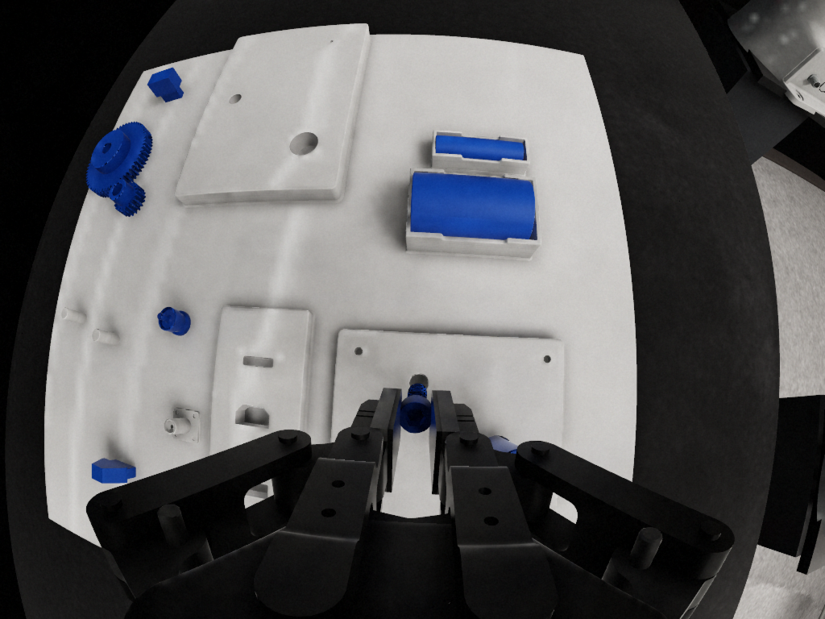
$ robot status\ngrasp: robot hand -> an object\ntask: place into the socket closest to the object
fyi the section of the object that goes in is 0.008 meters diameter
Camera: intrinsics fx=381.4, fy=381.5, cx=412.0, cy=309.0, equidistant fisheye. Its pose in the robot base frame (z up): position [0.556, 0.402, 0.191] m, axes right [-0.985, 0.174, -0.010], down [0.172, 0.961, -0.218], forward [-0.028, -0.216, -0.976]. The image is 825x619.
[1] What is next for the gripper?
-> Tilt the object's tail end 20° toward the top of the picture, pivoting on its bottom. Shift the object 0.6 mm right and 4.2 mm toward the top of the picture. Then slide it straight in.
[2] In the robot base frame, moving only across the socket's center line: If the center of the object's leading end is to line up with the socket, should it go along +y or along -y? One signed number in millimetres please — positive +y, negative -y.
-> -4.1
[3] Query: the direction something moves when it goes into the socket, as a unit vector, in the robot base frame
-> [0.00, 0.00, -1.00]
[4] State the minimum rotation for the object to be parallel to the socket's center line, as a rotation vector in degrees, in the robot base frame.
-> [19, -5, 0]
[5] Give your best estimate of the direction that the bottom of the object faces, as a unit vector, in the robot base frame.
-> [-0.09, -0.33, -0.94]
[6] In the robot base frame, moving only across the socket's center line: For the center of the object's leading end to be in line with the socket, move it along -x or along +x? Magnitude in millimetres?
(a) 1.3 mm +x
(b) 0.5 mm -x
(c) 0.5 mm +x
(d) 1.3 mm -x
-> d
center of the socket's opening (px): (418, 382)
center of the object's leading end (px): (417, 391)
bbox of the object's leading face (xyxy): [408, 383, 426, 400]
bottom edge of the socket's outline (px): (418, 392)
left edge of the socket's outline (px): (409, 382)
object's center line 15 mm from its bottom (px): (416, 404)
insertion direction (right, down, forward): [0.01, 0.22, 0.98]
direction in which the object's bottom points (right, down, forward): [0.04, -0.13, 0.99]
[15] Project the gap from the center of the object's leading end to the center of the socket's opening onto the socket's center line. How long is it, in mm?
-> Unclear from nearly end-on: roughly 5 to 24 mm. A look from the side would help.
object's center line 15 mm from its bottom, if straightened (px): (417, 391)
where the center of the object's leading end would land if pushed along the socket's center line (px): (417, 391)
